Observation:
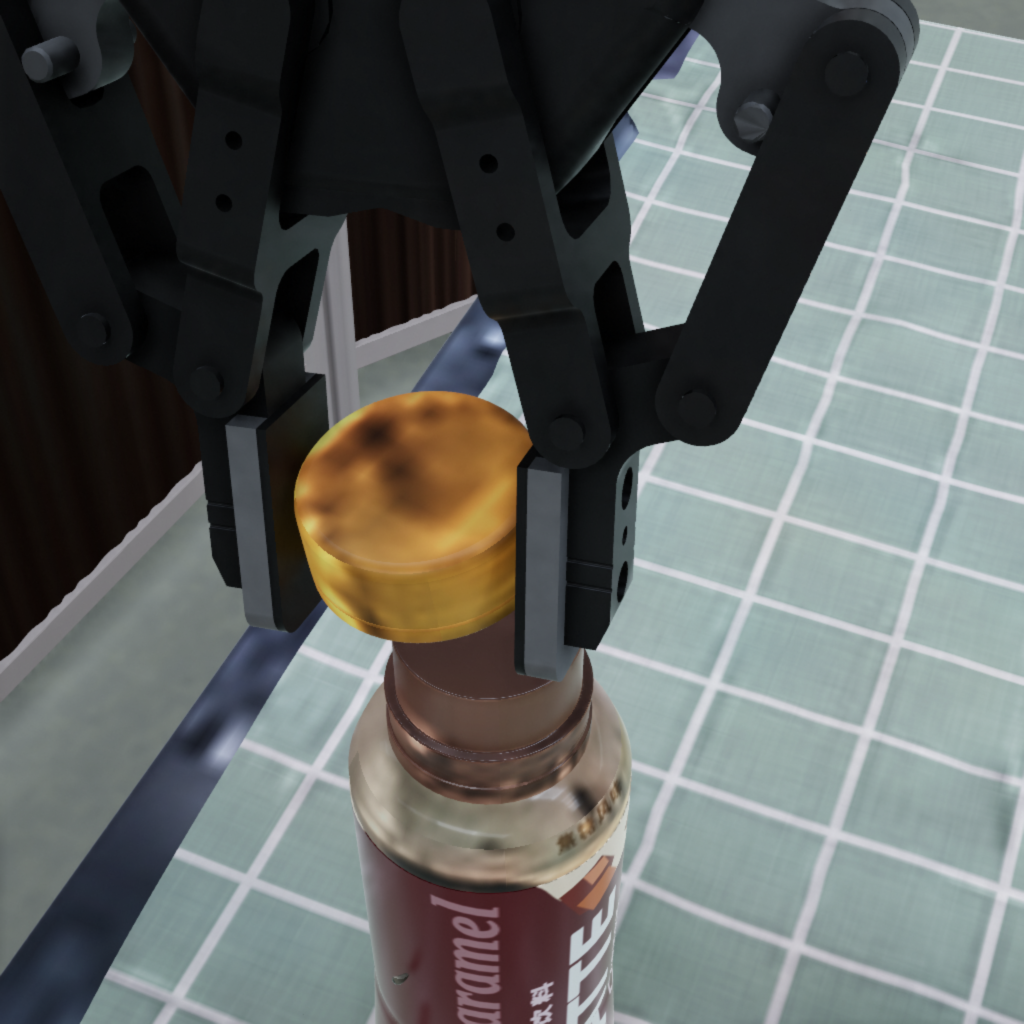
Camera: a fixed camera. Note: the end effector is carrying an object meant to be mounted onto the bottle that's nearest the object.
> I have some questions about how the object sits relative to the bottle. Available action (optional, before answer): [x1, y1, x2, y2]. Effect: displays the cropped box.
[60, 340, 610, 890]
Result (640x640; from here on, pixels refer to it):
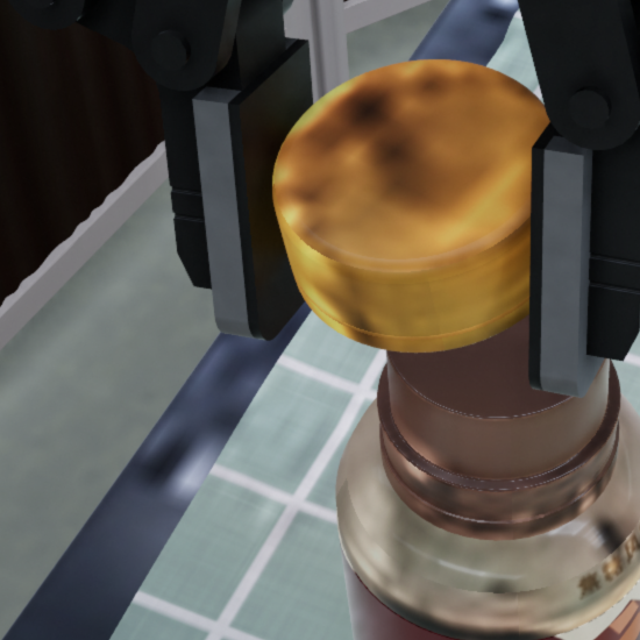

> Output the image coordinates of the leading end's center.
(433, 237)

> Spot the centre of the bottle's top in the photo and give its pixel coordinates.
(498, 329)

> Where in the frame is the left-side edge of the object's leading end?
(292, 251)

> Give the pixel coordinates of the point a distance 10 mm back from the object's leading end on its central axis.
(422, 190)

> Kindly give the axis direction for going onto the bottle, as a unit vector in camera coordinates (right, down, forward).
[-0.01, 0.71, 0.70]

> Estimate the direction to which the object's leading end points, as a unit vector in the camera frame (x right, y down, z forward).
[0.11, 0.65, 0.75]

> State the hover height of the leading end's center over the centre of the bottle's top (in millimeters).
30

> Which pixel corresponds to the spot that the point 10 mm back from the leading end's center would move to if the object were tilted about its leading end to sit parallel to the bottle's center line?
(432, 186)

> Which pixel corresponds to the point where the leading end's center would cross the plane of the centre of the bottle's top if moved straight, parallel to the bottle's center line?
(438, 375)

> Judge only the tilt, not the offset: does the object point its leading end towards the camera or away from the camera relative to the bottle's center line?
away

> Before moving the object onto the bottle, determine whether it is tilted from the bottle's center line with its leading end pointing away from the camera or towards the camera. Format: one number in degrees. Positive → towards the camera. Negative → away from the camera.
-3.9

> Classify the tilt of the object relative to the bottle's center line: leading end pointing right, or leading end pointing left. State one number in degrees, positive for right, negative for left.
7.3

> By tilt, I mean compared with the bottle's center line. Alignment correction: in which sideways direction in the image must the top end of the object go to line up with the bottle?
Right

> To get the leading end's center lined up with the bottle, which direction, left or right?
right

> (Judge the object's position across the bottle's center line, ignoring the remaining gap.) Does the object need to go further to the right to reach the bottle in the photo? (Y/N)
Y

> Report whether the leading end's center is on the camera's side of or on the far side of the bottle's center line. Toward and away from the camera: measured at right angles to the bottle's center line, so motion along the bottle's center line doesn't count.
camera's side

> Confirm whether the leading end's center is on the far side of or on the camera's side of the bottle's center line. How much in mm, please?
9 mm to the camera's side

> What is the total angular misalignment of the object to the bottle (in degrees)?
8.3
